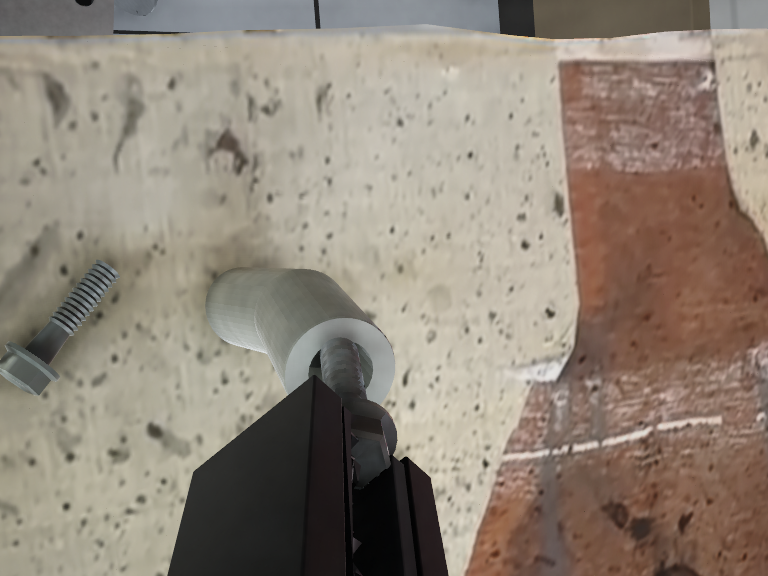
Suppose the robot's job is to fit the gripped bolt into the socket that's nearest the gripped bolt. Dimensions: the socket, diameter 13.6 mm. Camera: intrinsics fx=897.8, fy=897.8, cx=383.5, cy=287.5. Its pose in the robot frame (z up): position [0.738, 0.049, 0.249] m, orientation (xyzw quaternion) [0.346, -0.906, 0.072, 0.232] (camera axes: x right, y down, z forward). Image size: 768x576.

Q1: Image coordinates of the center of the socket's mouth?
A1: [341, 372]
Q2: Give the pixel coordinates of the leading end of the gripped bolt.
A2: [339, 354]
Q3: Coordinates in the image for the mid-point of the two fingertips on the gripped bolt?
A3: [312, 478]
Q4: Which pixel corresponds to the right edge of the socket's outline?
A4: [373, 369]
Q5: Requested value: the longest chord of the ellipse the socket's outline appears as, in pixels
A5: 67 px
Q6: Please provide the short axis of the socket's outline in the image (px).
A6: 61 px
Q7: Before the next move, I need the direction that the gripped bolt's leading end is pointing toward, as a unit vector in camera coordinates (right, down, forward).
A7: [-0.12, -0.40, 0.91]
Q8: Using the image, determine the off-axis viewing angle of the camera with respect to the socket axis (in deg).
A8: 24°
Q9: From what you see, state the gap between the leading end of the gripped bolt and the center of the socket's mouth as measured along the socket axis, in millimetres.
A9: 1.9 mm
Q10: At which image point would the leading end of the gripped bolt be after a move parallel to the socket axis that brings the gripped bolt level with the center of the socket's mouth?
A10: [337, 351]
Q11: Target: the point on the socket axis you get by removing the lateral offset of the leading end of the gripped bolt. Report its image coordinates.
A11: [343, 375]
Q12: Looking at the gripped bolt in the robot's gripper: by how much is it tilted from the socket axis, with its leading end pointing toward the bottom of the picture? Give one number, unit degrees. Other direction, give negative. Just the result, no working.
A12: -9
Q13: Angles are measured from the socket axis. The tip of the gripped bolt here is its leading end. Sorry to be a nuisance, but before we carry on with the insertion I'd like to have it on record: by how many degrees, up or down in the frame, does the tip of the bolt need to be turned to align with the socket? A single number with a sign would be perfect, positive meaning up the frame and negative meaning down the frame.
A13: -9°
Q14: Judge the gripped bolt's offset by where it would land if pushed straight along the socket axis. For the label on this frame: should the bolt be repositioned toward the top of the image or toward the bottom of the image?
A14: Bottom
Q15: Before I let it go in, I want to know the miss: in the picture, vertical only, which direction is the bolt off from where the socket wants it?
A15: Up
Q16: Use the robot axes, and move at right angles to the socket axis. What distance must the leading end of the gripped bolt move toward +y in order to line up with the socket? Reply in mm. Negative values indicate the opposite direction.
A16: 2.4
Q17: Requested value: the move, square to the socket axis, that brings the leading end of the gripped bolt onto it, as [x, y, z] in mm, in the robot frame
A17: [-3.9, 2.4, -0.7]
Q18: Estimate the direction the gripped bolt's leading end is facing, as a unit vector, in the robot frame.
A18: [0.01, -0.50, -0.87]
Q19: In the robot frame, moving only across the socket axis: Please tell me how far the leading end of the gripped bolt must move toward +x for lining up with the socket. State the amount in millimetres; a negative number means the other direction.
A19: -3.9
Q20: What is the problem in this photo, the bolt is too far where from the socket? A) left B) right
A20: A
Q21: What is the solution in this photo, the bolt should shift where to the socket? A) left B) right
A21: B
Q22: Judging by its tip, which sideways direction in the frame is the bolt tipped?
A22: Right
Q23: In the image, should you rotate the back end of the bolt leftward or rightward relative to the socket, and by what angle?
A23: Rightward, 9°
